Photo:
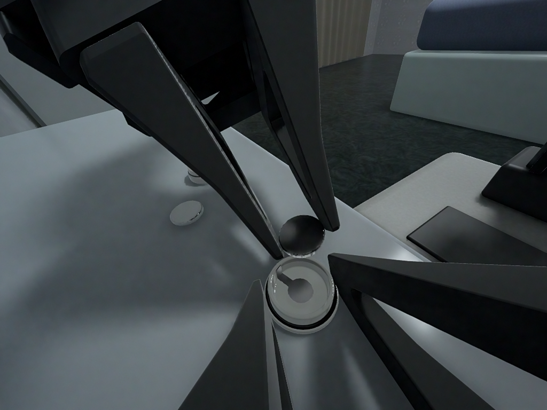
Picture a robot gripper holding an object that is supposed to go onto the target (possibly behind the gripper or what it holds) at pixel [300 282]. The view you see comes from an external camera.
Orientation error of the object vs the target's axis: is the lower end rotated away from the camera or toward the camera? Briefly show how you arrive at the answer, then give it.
Lower end at [302, 237]
10 mm back along its center line: [296, 224]
If it were straight, that would be at [301, 221]
The difference has a component of 2.5 px toward the camera
At about 1.88 px/mm, that's 2.5 / 1.88 = 1.3 mm
Its tail end leans asin(1.3 / 10) = 7° that way, so its lower end points away from the camera
Final answer: away

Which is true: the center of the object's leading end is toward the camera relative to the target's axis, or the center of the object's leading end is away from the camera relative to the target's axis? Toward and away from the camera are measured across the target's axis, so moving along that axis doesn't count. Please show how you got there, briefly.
Lower end at [302, 237], target at [300, 282]
Gap along the axis ≈ 3.9 mm
Pushed straight on, it lands at [302, 242]
Its miss has a component of 40.3 px away from the camera
Scale that way ≈ 2.15 px/mm
Offset = 40.3 / 2.15 = 18.7 mm
Final answer: away

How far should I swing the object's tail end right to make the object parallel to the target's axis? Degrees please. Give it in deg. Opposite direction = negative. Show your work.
Lower end at [302, 237]
10 mm back along its center line: [296, 224]
If it were straight, that would be at [301, 221]
The difference has a component of 5.1 px left
At about 2.52 px/mm, that's 5.1 / 2.52 = 2.0 mm
Its tail end leans asin(2.0 / 10) = 12° that way, so its lower end points right
Final answer: +12

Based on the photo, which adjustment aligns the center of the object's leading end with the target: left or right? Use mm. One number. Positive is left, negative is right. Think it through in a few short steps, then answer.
Lower end at [302, 237], target at [300, 282]
Gap along the axis ≈ 3.9 mm
Pushed straight on, it lands at [302, 242]
Its miss has a component of 3.4 px right
Scale that way ≈ 2.44 px/mm
Offset = 3.4 / 2.44 = 1.4 mm
Final answer: +1.4

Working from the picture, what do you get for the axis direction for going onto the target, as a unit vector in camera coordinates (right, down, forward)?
[0.11, 0.73, 0.67]

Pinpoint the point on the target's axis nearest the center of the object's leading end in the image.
[299, 278]
